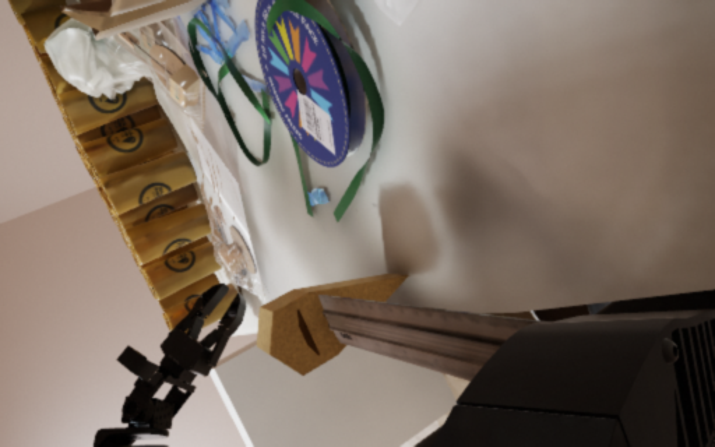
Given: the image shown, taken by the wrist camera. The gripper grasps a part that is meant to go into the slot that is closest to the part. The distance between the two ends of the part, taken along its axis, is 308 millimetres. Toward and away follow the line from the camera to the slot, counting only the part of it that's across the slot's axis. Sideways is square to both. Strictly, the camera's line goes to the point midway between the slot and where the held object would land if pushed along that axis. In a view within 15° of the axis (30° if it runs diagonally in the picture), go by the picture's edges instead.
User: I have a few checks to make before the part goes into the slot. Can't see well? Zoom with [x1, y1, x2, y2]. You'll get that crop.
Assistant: [260, 220, 450, 410]
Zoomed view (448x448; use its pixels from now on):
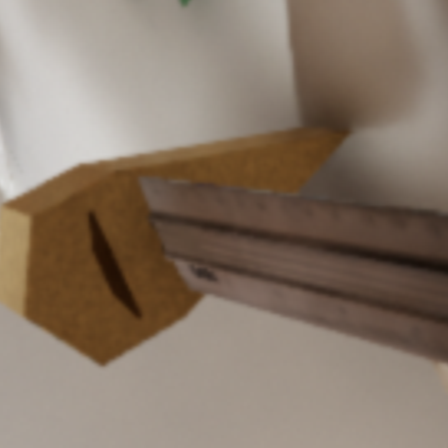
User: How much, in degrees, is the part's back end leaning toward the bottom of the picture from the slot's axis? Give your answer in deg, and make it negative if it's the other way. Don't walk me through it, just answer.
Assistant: -2
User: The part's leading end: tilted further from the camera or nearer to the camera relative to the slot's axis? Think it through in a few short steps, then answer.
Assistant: If it were straight, the part would be seen about 21° from end-on
It's seen about 24° from end-on
Its back end leans 24 - 21 = 3° further from the camera, so its leading end points nearer to the camera
=> nearer
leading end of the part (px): (161, 234)
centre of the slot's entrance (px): (110, 268)
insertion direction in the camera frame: [-0.39, 0.06, 0.92]
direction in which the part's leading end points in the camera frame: [-0.44, 0.07, 0.89]
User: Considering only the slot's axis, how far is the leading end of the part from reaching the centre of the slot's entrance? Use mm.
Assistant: Unclear at this size: probably 0 to 37 mm. A closer look would settle it.
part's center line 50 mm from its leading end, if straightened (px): (241, 258)
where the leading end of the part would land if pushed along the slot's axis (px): (121, 223)
